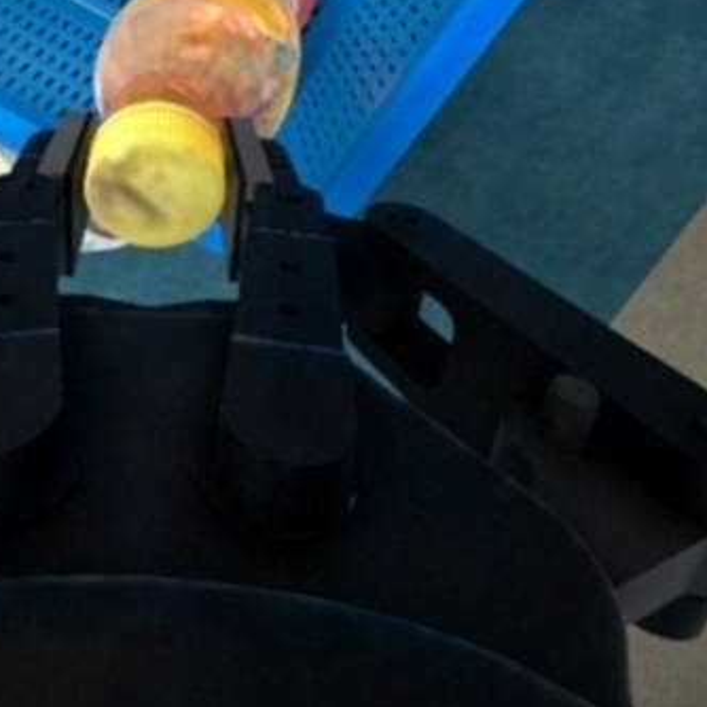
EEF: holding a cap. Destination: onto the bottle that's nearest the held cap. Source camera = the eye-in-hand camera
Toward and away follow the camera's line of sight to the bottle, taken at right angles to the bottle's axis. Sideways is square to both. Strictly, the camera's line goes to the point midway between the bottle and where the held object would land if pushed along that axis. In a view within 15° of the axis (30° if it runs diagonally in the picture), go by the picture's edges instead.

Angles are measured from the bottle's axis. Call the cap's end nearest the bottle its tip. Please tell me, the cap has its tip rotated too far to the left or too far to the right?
Too far to the left.
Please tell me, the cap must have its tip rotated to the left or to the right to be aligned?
To the right.
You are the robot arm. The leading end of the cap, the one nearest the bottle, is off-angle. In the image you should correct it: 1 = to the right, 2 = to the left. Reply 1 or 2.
1
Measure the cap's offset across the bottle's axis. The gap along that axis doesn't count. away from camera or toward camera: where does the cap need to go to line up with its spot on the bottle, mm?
away from camera, 7.9 mm
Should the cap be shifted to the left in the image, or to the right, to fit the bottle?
It should be shifted to the left.
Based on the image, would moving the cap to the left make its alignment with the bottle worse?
No
